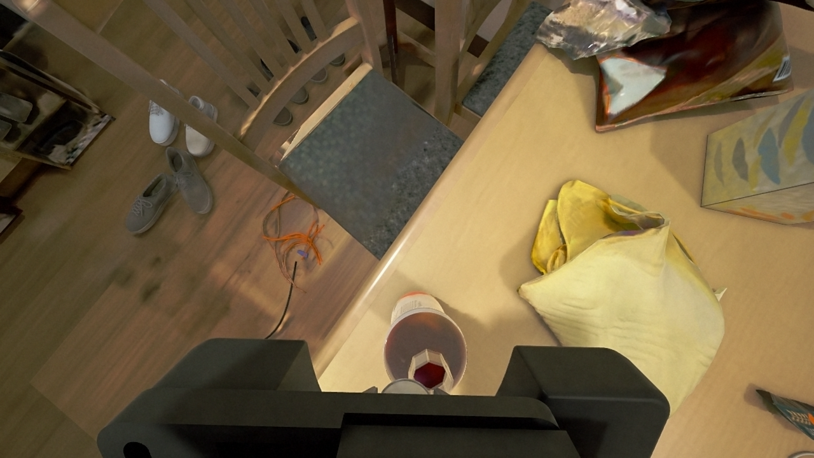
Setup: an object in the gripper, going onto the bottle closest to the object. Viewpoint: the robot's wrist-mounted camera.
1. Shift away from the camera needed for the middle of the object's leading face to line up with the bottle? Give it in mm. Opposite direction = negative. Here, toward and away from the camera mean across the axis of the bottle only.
-10.5
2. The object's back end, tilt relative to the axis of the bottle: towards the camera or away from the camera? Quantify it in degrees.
Towards, 7 degrees
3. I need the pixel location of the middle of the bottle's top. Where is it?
(431, 383)
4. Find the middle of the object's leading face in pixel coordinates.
(405, 410)
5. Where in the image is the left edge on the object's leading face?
(375, 412)
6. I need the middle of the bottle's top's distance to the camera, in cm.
17.8 cm
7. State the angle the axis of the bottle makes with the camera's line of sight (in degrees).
22 degrees
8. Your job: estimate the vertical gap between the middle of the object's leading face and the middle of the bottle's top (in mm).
5.7 mm
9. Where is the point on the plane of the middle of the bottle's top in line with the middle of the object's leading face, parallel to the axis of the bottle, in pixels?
(405, 405)
